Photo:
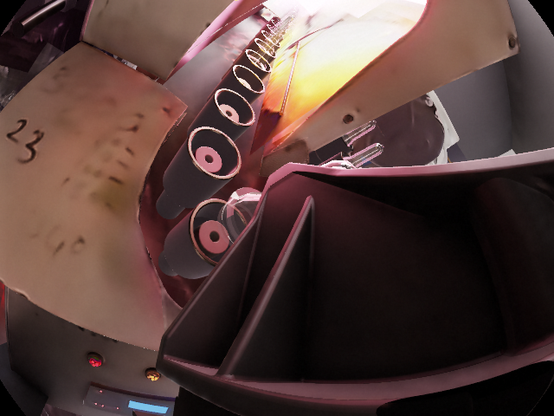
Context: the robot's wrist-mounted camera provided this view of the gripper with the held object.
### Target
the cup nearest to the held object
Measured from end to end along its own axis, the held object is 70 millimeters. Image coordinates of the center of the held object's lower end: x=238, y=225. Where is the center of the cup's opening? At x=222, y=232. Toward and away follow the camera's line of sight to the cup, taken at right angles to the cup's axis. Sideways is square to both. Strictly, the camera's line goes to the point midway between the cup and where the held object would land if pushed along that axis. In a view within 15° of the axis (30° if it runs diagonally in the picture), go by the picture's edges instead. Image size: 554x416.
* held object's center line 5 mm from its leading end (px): x=243, y=222
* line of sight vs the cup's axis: 35.9°
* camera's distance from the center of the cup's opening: 12.0 cm
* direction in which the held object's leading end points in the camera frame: [-0.70, 0.30, 0.65]
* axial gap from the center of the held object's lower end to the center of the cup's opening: 7.7 mm
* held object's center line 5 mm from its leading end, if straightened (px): x=243, y=222
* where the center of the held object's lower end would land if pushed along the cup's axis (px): x=230, y=229
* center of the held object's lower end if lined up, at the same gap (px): x=230, y=227
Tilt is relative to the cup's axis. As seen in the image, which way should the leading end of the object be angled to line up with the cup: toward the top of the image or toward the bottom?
bottom
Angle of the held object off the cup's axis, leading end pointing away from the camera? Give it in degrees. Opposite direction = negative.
1.8
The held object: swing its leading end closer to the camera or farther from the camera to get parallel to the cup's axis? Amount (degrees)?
closer, 1.8°
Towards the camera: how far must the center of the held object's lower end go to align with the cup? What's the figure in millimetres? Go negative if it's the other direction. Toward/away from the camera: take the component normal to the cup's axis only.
5.1
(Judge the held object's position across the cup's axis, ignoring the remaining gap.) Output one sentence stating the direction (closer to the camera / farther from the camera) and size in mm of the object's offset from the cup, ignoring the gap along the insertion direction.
The object is 5.1 mm farther from the camera.
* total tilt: 4.3°
